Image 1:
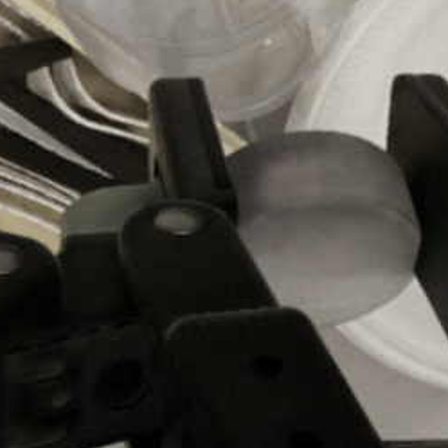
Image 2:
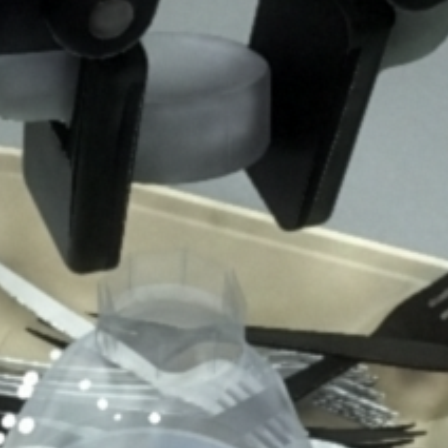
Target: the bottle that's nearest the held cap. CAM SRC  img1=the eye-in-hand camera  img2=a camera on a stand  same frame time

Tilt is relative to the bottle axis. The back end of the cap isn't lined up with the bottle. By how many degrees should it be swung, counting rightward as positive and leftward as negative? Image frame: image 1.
+4°
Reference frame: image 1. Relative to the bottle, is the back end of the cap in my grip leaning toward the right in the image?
No
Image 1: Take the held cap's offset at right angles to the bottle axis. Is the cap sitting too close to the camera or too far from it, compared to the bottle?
Too far
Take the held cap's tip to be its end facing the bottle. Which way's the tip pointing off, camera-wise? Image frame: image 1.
Toward the camera.
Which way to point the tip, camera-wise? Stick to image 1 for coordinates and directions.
Away from the camera.
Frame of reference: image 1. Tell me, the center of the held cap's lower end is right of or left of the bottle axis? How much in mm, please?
Right, 2.0 mm
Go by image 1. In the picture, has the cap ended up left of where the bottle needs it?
No
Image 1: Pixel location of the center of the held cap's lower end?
(295, 199)
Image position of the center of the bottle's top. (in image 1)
(244, 85)
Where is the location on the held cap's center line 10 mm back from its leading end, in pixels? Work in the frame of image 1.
(308, 259)
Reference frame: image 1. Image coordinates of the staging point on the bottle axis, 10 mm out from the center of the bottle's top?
(255, 121)
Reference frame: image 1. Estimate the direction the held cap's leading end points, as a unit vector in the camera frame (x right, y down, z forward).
[-0.06, -0.70, 0.71]
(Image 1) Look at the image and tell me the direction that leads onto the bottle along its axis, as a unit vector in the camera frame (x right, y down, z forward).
[-0.06, -0.51, 0.86]
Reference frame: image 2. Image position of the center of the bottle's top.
(174, 293)
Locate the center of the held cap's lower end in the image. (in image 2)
(167, 145)
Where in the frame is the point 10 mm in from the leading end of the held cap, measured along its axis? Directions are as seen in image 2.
(163, 76)
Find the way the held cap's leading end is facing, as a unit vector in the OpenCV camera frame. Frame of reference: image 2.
[0.00, 0.80, 0.60]
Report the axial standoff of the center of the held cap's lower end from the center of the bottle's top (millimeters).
27.9 mm
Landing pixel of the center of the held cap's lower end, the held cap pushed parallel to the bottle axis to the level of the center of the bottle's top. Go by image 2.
(158, 293)
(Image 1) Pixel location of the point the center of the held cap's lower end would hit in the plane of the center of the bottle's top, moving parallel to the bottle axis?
(259, 90)
